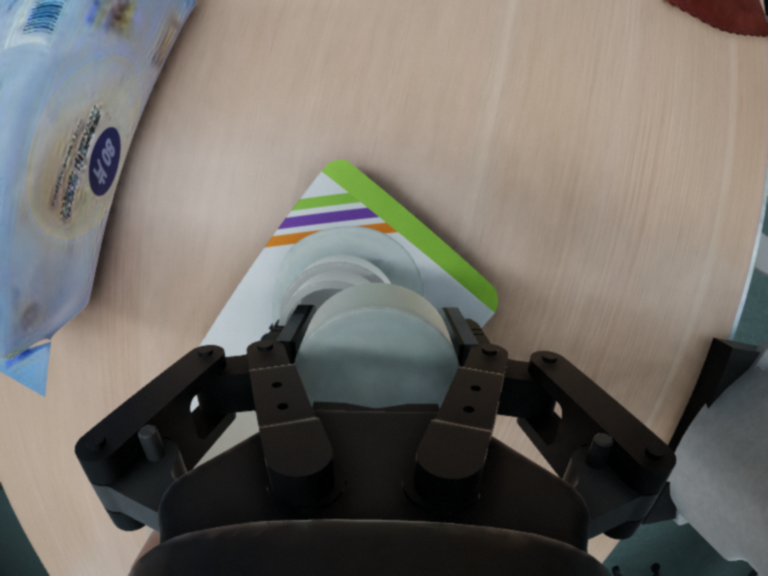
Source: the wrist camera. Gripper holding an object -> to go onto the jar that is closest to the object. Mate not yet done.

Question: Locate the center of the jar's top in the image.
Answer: (333, 337)

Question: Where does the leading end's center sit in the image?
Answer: (377, 351)

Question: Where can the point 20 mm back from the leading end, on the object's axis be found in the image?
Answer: (376, 381)

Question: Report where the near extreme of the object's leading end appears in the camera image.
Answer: (390, 283)

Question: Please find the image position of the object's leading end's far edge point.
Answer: (365, 409)

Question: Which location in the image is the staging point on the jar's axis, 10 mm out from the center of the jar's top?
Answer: (330, 347)

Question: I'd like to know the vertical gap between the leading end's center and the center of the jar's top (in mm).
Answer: 5.3 mm

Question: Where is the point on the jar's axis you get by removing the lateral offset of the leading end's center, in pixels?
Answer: (332, 342)

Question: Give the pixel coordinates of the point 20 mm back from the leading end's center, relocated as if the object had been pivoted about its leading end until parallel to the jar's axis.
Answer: (376, 376)

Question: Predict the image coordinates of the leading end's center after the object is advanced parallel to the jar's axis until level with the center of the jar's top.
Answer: (377, 346)

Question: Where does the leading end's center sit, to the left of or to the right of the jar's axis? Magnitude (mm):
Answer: right, 16.8 mm

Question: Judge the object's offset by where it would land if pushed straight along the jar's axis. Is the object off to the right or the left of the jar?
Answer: It's off to the right.

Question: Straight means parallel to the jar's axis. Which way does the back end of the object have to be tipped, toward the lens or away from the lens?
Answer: Toward the lens

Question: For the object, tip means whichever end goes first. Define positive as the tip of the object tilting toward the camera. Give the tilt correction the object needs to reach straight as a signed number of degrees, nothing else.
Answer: -5

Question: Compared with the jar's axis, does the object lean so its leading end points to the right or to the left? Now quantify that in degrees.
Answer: left, 1°
